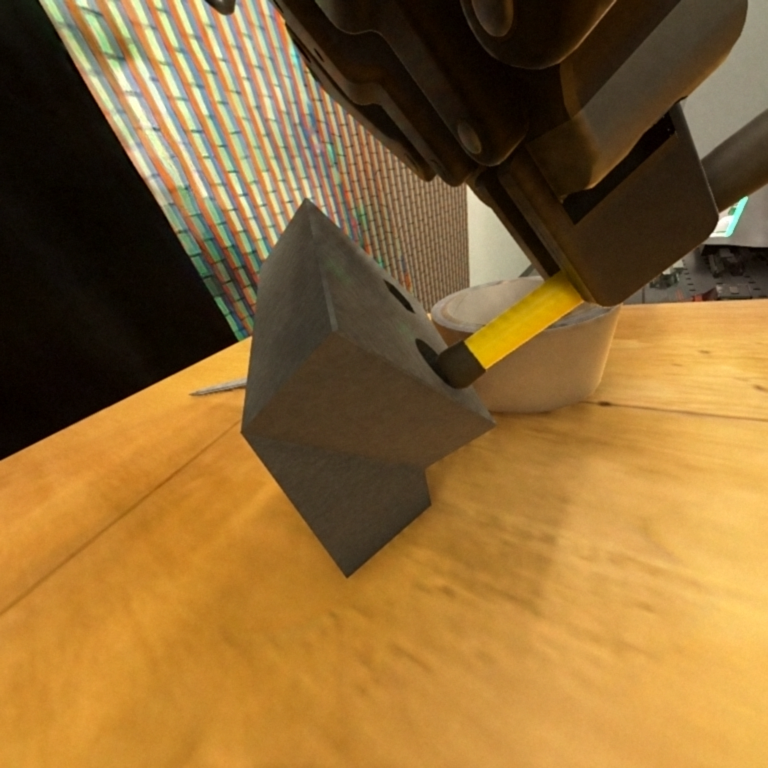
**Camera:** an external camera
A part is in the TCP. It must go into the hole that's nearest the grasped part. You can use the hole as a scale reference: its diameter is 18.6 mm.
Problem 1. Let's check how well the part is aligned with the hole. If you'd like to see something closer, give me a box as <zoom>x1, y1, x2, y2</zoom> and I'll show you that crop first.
<zoom>400, 180, 650, 430</zoom>
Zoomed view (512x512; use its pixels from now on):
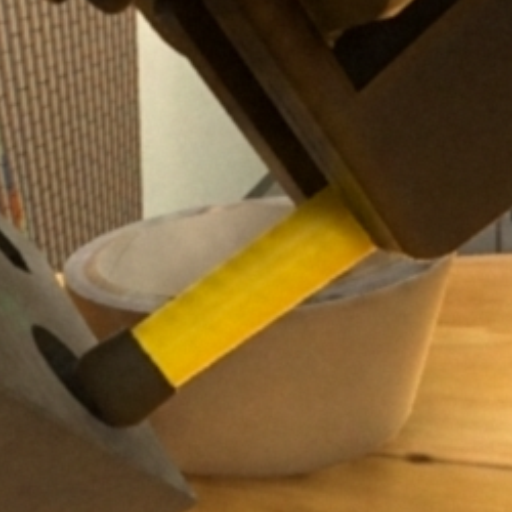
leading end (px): (98, 397)
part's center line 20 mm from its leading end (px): (228, 304)
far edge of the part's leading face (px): (101, 393)
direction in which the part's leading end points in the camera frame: [-0.74, 0.58, 0.34]
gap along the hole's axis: 1 mm
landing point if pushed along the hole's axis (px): (94, 400)
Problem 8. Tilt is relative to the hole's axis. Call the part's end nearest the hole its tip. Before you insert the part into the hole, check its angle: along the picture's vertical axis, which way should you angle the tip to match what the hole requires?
Down
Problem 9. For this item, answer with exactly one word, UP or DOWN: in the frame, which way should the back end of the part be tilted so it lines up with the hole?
UP
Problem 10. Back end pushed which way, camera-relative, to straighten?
Toward the camera.
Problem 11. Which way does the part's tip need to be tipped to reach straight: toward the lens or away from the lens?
Away from the lens, by 4.5°.
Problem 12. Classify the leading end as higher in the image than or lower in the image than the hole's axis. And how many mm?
lower, 5 mm
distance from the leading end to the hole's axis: 5 mm
